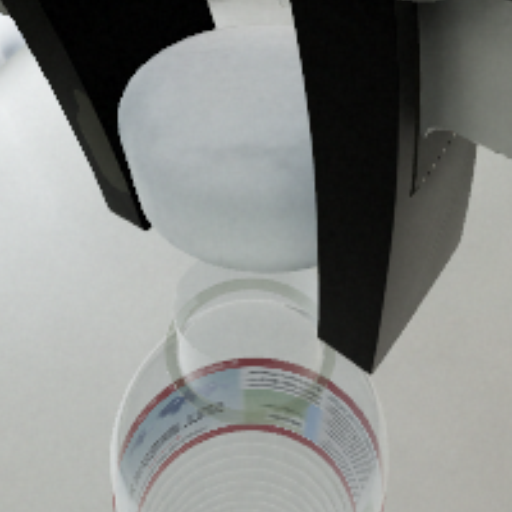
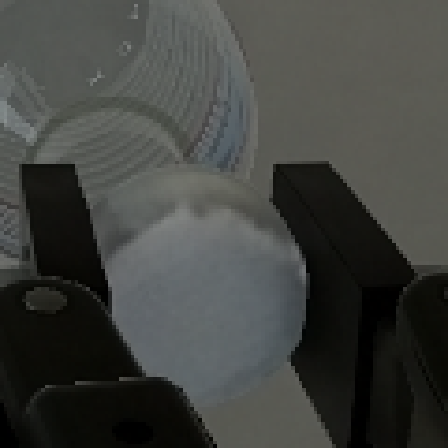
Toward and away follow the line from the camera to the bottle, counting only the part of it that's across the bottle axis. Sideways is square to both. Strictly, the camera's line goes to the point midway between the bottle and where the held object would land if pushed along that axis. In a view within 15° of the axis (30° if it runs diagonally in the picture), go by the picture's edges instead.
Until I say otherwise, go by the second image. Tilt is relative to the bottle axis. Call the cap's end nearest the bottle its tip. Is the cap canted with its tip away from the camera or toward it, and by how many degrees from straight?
Tip toward the camera, 4°

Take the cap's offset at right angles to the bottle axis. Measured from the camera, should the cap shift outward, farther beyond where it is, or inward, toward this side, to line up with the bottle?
Inward

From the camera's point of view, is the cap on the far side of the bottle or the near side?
The far side

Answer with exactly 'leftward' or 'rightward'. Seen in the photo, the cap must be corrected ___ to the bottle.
leftward

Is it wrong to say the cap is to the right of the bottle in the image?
No
